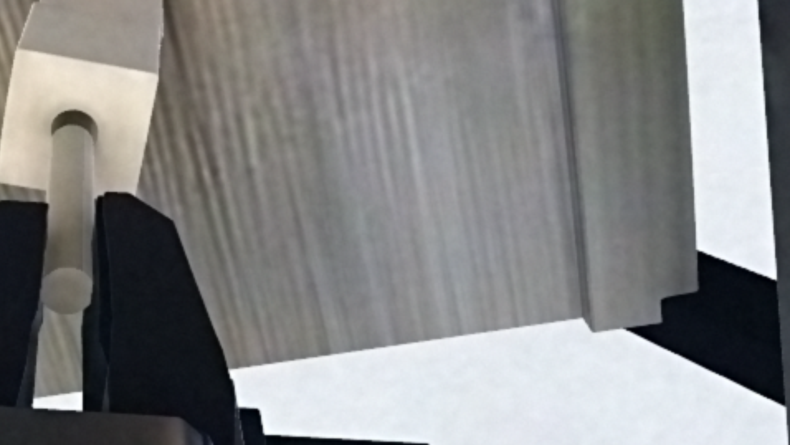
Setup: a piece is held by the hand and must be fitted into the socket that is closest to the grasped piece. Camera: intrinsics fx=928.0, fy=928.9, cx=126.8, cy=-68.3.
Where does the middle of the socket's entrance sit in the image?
x=74, y=131

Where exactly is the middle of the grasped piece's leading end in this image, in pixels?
x=71, y=143

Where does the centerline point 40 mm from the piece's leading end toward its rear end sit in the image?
x=67, y=265

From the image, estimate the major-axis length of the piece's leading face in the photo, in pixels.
43 px

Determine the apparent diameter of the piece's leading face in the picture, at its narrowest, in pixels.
39 px

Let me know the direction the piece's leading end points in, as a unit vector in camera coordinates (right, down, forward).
[-0.04, -0.27, 0.96]

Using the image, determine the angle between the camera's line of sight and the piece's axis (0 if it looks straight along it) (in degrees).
28°

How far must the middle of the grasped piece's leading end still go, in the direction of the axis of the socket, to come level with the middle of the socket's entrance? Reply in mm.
1 mm

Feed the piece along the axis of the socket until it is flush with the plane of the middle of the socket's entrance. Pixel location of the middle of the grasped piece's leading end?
x=72, y=140

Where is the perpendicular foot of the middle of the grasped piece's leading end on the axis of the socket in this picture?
x=73, y=134

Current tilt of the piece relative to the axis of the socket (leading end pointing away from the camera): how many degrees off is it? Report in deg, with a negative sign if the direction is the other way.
+2

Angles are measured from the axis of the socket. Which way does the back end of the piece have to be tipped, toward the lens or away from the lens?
Away from the lens

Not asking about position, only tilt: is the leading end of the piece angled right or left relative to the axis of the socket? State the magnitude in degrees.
Left, 4°

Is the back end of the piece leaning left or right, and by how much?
Right, 4°

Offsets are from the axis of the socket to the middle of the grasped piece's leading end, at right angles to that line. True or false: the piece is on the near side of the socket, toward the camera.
False

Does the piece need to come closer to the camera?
Yes.
